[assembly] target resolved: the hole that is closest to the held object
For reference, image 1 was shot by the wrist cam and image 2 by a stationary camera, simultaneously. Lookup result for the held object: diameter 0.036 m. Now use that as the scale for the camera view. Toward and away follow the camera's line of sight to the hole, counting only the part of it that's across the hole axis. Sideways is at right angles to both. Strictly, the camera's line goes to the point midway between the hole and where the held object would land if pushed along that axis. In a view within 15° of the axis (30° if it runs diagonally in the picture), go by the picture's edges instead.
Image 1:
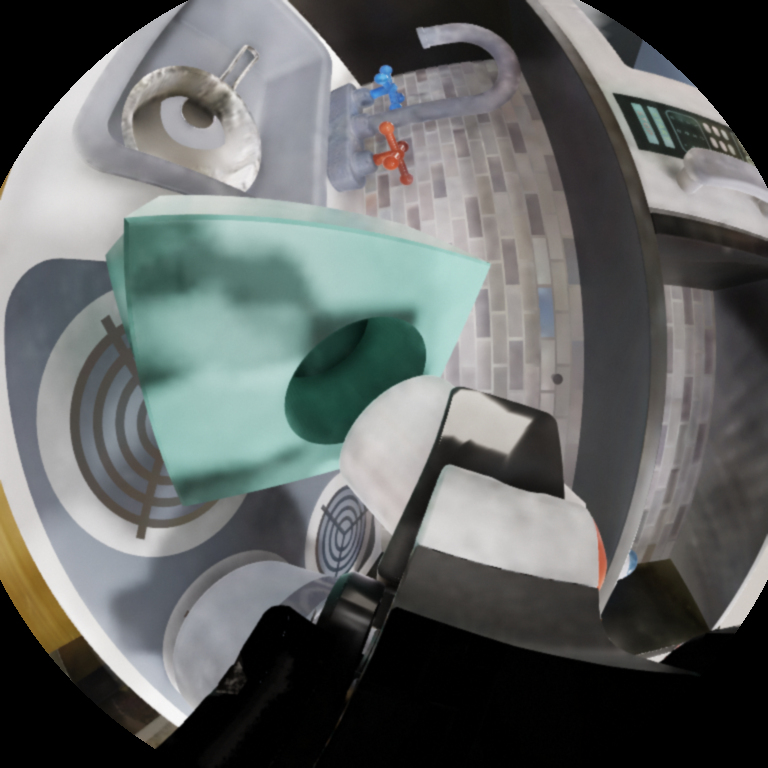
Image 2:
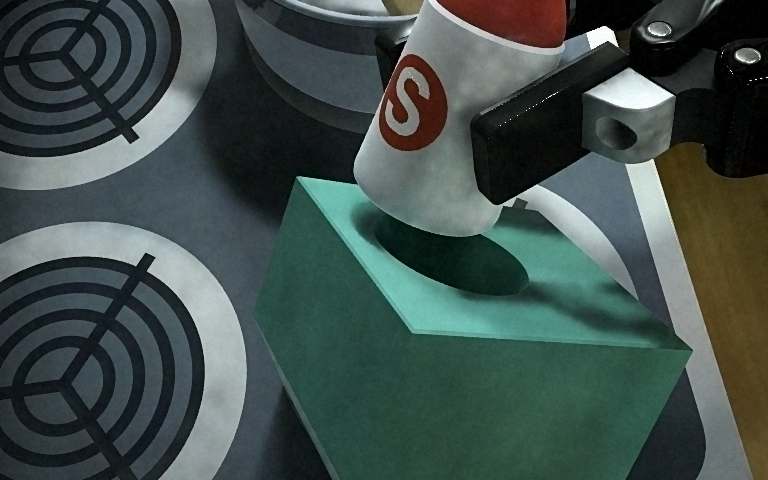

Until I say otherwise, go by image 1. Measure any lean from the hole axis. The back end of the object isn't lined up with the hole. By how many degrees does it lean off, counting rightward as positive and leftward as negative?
+5.7°
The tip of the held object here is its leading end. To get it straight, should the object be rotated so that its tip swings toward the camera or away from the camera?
Toward the camera
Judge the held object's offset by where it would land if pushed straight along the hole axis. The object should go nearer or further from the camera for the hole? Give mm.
Nearer, 11.0 mm.
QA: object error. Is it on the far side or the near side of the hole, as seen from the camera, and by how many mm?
Far side, 11.0 mm
